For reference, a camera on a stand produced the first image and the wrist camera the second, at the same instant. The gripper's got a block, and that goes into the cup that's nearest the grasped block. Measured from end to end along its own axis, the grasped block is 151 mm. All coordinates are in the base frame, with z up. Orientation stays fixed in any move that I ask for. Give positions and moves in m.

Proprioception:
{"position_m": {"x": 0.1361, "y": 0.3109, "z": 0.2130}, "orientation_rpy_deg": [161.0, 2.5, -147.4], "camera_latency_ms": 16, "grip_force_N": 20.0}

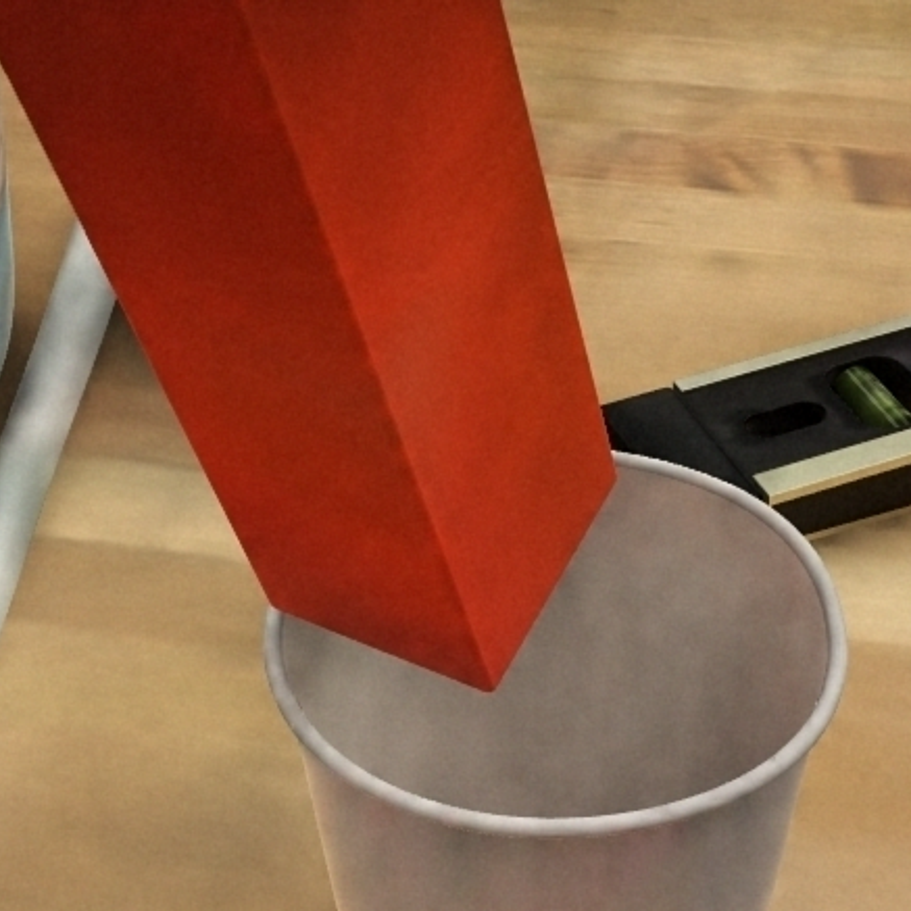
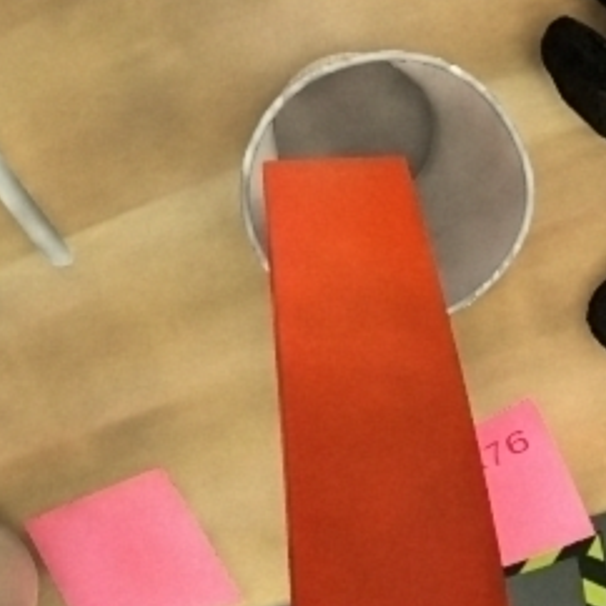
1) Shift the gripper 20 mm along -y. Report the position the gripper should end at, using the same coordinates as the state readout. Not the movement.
{"x": 0.1361, "y": 0.2909, "z": 0.2130}
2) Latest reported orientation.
[161.0, 2.5, -147.4]
